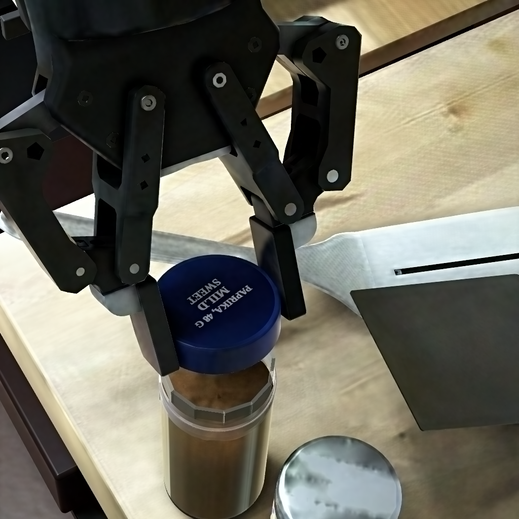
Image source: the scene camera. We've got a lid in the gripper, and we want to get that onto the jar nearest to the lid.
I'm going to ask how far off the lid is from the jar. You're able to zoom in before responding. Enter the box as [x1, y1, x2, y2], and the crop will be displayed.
[120, 220, 380, 480]
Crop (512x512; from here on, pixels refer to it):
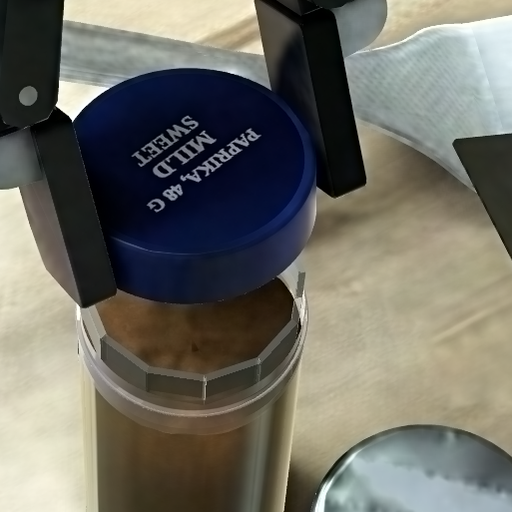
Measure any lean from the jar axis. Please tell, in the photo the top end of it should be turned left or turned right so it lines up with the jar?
right
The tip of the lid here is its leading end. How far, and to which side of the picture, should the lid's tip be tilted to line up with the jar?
2° to the left
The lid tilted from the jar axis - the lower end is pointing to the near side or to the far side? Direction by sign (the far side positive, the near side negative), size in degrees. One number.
-9
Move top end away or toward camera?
toward
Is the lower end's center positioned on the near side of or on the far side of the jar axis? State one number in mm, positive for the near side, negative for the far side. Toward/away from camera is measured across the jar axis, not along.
-12.5
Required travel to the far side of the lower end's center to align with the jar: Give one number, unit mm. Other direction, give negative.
-12.5
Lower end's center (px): [188, 204]
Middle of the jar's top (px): [193, 280]
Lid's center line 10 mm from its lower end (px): [188, 169]
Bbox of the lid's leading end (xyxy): [60, 111, 316, 305]
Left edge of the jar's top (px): [81, 274]
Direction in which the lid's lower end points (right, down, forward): [-0.02, 0.70, 0.72]
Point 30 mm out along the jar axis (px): [198, 196]
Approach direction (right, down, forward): [-0.06, 0.57, 0.82]
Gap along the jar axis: 6.9 mm
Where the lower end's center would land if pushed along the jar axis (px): [187, 223]
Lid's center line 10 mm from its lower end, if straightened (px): [190, 176]
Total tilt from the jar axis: 9°
